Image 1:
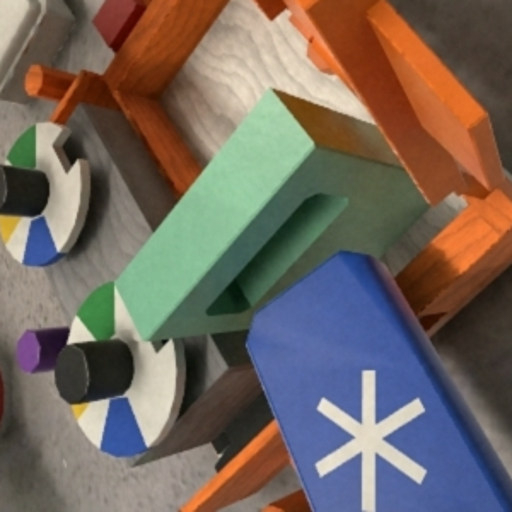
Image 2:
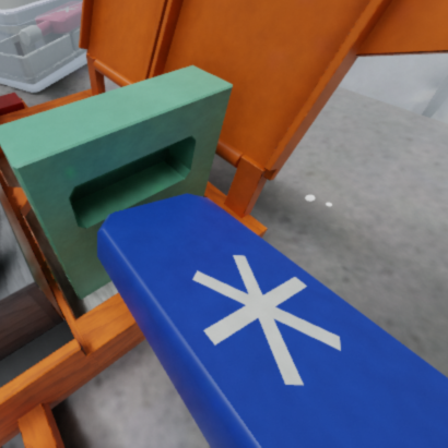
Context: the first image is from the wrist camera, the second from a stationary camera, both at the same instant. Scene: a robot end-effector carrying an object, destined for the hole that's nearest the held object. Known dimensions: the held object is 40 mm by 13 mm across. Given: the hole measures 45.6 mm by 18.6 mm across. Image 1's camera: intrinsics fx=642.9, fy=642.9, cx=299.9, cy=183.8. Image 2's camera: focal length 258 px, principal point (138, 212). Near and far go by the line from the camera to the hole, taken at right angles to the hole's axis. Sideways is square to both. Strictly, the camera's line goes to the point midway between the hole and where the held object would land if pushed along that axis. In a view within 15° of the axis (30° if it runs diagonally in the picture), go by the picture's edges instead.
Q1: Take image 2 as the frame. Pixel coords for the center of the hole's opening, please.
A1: (139, 182)

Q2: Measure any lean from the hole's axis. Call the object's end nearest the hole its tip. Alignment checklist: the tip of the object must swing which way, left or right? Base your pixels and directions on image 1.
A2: left

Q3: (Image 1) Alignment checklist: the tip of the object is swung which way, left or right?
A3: right

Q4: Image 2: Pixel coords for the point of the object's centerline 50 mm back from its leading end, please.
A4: (281, 358)

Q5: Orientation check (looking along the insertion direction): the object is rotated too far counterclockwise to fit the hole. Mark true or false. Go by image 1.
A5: False

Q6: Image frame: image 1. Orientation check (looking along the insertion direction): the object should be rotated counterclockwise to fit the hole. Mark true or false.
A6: True

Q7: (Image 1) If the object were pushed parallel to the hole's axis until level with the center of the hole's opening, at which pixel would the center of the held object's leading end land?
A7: (290, 263)

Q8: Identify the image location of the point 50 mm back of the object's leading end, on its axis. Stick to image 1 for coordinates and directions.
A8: (398, 474)

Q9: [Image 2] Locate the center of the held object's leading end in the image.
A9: (147, 215)

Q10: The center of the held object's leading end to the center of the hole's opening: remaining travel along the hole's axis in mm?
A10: 7.5 mm

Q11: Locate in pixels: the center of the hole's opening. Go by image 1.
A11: (276, 258)

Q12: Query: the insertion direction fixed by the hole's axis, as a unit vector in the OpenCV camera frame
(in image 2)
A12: [-0.56, -0.63, 0.54]

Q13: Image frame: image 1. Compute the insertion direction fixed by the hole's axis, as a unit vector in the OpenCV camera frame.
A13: [-0.53, -0.71, 0.47]

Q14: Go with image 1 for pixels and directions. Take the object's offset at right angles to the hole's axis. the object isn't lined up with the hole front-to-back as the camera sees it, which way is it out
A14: back, away from the camera

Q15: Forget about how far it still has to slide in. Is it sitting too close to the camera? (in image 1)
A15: No

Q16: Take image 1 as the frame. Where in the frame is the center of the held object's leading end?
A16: (305, 285)

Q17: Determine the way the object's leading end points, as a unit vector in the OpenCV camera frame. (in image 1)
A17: [-0.39, -0.72, 0.57]

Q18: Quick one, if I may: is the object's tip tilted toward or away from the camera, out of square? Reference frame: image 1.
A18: Away

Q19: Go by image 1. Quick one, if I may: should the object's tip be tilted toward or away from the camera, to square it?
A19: Toward

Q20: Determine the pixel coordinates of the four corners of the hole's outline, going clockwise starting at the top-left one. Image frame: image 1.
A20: (311, 191), (353, 198), (247, 312), (199, 316)

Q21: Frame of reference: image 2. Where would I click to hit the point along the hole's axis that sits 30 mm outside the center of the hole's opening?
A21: (204, 248)

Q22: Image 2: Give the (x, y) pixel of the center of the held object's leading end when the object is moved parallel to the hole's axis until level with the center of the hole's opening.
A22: (134, 201)

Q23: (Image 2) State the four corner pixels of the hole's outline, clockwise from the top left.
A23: (66, 190), (197, 133), (189, 176), (79, 232)
